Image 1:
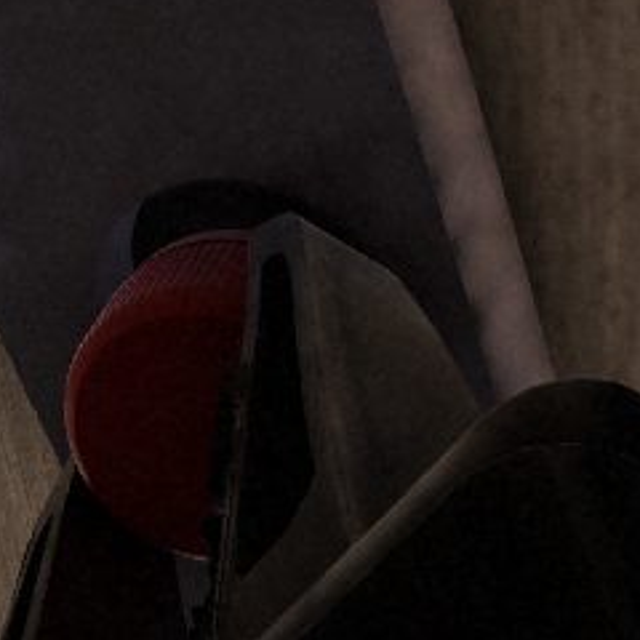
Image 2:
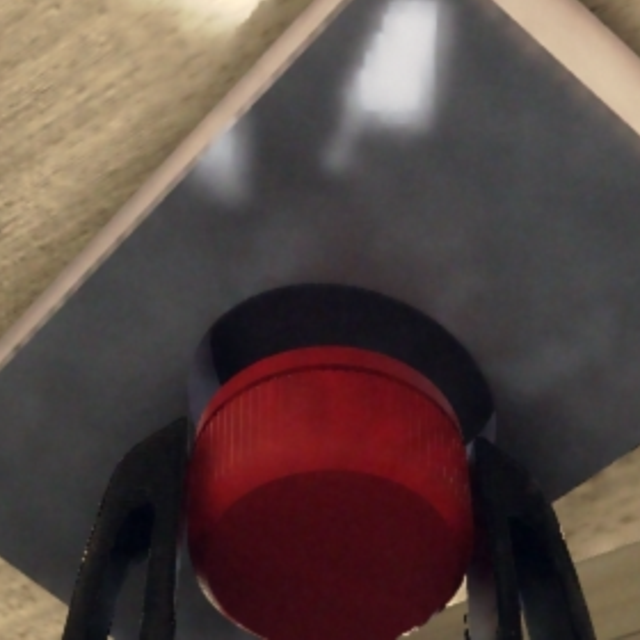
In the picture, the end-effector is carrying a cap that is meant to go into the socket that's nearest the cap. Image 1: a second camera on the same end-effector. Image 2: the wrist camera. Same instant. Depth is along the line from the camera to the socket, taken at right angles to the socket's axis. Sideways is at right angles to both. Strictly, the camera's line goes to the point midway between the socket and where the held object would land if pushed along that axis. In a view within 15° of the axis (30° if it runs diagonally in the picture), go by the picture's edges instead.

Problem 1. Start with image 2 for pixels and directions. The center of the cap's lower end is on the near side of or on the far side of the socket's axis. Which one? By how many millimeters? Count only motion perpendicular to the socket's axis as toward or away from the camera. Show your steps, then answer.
Image 2: leading end at (328, 453), socket at (338, 414)
Image 1: leading end at (244, 366), socket at (247, 330)
Let g be the gap along the axis, d the offset away from image 2's camera, and s the offset to the right in image 2
s ≈ 0.1 mm
In image 2 it looks 4.6 mm out along the axis: 0.65 g + 0.76 d = 4.6
In image 1 it looks 1.8 mm across the axis (right is positive): 0.97 d + 0.26 s = 1.8
Solving: g = 4.9 mm, d = 1.8 mm
Final answer: Far side, 1.8 mm
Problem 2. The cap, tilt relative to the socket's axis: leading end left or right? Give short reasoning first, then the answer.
Leading end at (328, 453)
10 mm back along its center line: (329, 516)
If it were straight, that would be at (311, 514)
The difference has a component of 18.5 px right
At about 9.33 px/mm, that's 18.5 / 9.33 = 2.0 mm
Its back end leans asin(2.0 / 10) = 12° that way, so its leading end points left
Final answer: Left
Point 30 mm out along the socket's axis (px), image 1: (138, 503)
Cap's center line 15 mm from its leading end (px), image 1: (208, 431)
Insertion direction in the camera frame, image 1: [0.29, -0.51, 0.81]
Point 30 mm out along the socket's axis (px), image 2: (282, 608)
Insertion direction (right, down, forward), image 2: [0.21, -0.51, 0.84]
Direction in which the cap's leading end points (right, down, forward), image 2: [0.01, -0.52, 0.85]
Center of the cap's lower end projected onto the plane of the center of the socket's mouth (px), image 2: (336, 426)
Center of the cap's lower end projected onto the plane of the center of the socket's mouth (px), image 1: (260, 341)
